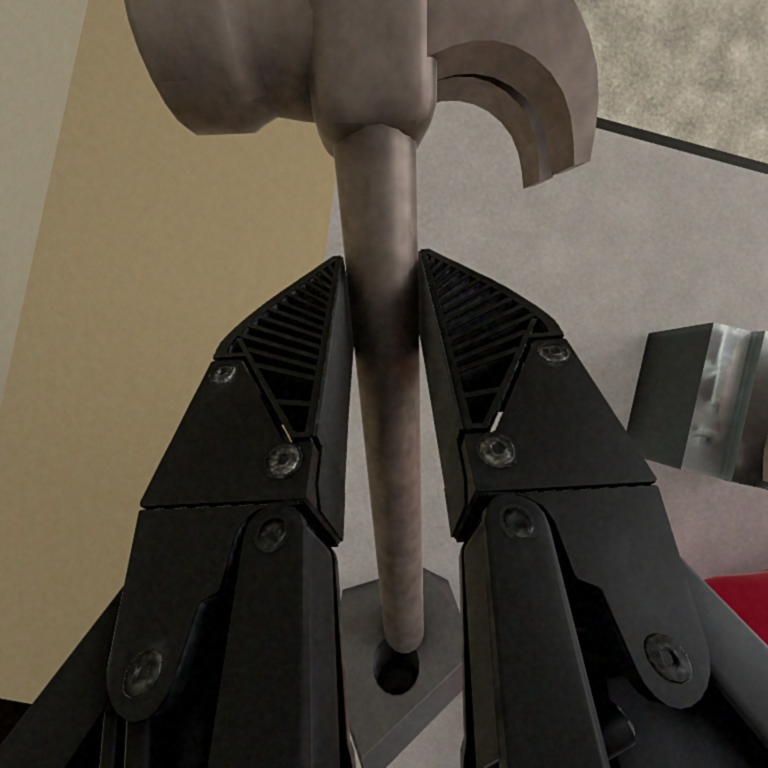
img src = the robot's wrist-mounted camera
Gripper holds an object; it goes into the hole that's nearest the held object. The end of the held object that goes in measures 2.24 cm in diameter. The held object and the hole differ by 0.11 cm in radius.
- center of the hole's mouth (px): (395, 662)
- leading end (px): (403, 628)
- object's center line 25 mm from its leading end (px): (402, 601)
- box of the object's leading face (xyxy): [384, 607, 423, 653]
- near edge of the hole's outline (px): (398, 695)
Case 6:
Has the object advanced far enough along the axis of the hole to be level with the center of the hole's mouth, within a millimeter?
yes
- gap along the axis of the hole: 1 mm
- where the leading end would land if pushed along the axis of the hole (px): (403, 629)
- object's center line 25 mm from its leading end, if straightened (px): (401, 600)
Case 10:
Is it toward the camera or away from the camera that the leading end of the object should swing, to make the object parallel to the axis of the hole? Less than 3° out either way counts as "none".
none
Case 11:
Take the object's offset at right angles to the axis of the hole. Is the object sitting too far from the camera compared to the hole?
Yes
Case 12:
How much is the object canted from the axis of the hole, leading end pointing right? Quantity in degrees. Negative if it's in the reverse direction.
-1
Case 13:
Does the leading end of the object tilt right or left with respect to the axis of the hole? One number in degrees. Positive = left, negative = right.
1
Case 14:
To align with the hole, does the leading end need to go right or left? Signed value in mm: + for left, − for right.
6
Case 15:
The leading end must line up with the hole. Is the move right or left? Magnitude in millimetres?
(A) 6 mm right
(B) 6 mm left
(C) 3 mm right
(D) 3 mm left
B
